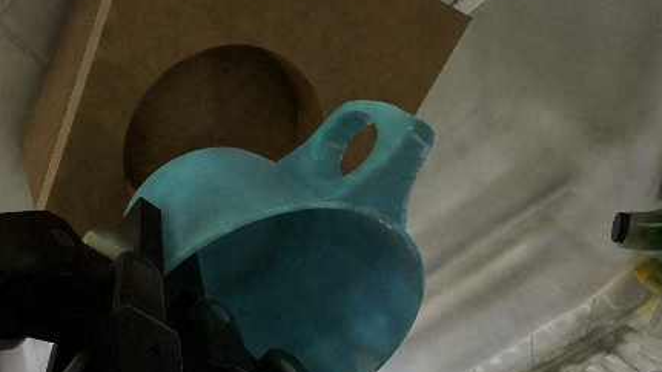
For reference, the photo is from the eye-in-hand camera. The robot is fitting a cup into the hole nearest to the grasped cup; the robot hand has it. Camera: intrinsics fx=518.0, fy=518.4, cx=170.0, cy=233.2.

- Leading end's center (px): (205, 222)
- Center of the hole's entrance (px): (226, 154)
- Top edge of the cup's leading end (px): (213, 145)
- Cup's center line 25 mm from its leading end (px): (227, 263)
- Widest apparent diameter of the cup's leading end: 173 px
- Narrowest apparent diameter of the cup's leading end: 131 px
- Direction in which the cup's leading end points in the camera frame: [-0.25, -0.59, 0.77]
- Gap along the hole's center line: 9.2 mm
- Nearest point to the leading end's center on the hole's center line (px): (233, 163)
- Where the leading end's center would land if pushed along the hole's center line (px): (199, 212)
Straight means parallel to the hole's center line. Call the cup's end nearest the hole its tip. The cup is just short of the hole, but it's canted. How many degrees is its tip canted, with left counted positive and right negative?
+3°
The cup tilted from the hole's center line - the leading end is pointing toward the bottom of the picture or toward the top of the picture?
Up
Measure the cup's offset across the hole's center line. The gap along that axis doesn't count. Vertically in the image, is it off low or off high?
Low
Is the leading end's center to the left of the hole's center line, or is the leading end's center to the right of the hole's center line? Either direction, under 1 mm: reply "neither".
Left
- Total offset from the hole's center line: 25.8 mm
